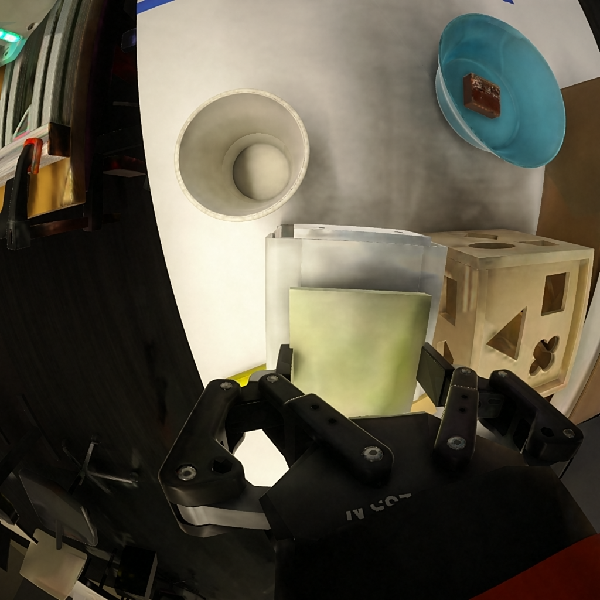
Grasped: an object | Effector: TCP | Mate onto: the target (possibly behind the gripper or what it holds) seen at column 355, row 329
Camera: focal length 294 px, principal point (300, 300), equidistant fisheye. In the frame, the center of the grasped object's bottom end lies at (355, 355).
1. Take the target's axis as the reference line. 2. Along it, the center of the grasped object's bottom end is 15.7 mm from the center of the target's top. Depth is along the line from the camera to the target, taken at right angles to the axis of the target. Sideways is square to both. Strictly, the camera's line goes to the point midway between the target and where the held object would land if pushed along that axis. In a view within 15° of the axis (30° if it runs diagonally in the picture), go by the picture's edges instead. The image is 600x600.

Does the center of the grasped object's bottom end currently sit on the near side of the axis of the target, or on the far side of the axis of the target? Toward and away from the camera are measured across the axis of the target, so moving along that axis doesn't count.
Far side
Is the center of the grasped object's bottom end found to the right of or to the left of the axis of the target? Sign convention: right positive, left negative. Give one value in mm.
-6
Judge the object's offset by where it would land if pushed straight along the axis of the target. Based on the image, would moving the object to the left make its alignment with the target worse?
Yes
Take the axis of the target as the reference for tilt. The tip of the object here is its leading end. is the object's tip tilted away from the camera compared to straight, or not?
yes
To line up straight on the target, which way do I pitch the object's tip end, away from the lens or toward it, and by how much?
Toward the lens, 1.6°
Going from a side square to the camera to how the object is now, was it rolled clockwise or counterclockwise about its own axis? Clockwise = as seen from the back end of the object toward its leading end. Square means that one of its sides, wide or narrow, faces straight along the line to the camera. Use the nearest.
Clockwise
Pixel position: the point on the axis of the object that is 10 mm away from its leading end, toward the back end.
(358, 363)
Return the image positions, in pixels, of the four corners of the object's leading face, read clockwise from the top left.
(290, 286), (425, 288), (404, 407), (290, 411)
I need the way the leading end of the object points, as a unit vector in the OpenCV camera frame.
[0.00, -0.29, 0.96]
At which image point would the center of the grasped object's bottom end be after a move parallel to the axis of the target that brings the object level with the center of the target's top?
(350, 343)
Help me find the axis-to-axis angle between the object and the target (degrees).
1.6
